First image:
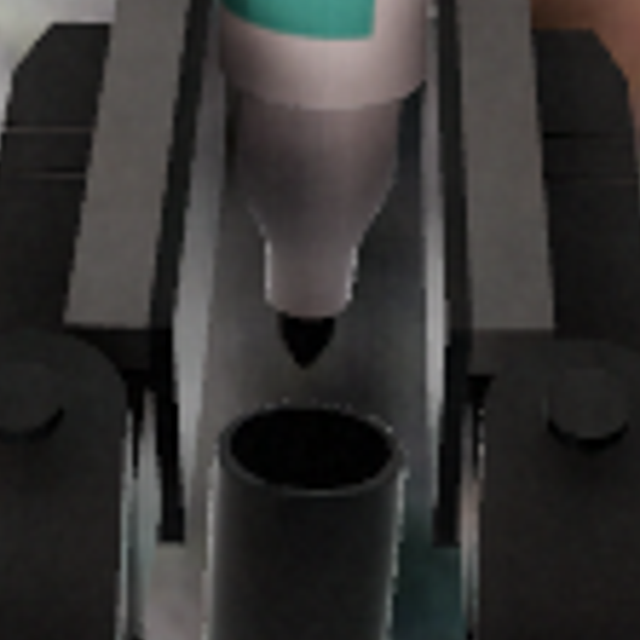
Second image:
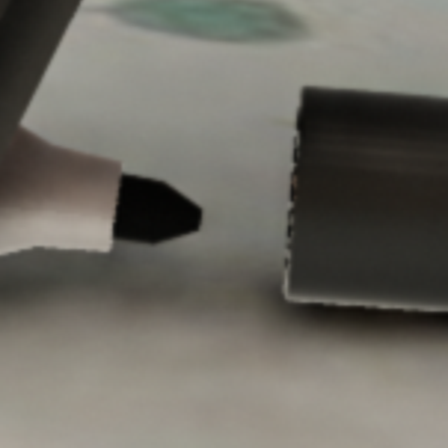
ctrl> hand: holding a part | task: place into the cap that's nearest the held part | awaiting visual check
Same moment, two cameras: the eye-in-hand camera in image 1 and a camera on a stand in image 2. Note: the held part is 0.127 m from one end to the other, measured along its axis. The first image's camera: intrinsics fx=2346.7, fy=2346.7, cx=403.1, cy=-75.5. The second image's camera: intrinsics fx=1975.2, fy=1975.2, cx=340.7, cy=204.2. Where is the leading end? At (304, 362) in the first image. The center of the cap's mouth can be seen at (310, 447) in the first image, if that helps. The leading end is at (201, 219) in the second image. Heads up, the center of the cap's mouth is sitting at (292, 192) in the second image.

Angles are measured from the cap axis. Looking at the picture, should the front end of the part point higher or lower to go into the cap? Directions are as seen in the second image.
higher

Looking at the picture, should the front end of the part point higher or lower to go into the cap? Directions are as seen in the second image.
higher

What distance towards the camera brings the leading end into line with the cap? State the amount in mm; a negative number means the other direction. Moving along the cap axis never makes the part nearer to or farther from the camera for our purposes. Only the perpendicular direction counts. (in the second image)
-0.2
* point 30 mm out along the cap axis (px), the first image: (337, 93)
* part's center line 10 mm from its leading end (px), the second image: (59, 197)
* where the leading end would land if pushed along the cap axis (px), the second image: (289, 226)
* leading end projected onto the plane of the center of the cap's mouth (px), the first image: (299, 432)
